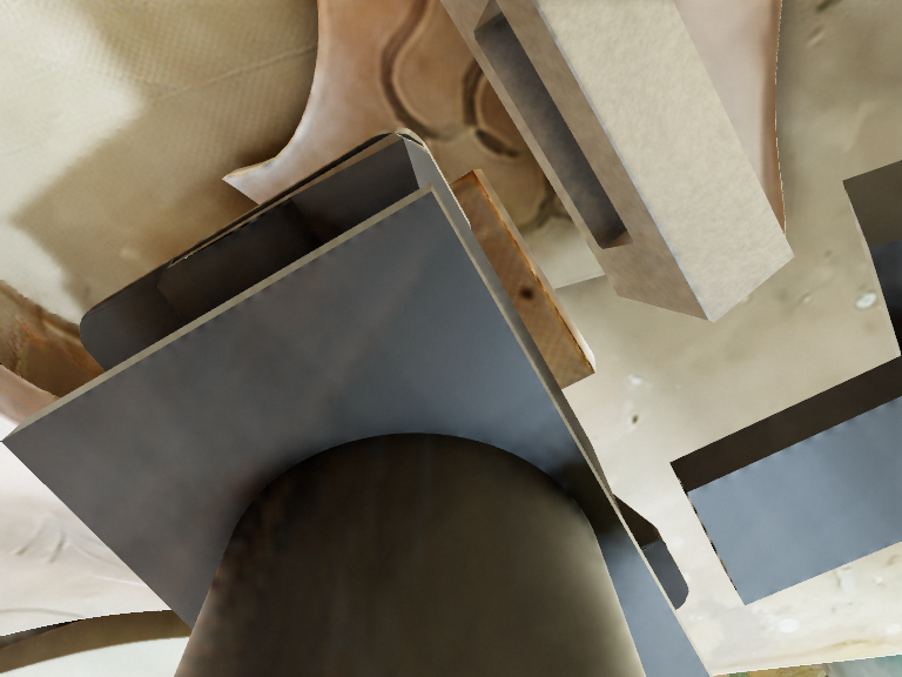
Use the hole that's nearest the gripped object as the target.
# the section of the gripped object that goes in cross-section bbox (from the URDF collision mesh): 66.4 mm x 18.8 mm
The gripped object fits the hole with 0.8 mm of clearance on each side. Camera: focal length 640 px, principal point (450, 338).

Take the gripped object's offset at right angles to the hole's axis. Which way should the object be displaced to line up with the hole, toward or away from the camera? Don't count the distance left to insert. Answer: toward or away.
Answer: toward

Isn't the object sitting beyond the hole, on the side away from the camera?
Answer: Yes

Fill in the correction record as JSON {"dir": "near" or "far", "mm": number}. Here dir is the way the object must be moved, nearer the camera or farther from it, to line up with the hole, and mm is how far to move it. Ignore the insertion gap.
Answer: {"dir": "near", "mm": 14.8}

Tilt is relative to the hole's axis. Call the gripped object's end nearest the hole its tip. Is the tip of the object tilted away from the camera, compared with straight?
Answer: No

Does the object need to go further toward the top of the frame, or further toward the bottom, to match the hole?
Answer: Further toward the top

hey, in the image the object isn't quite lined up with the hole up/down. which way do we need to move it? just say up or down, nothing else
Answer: up
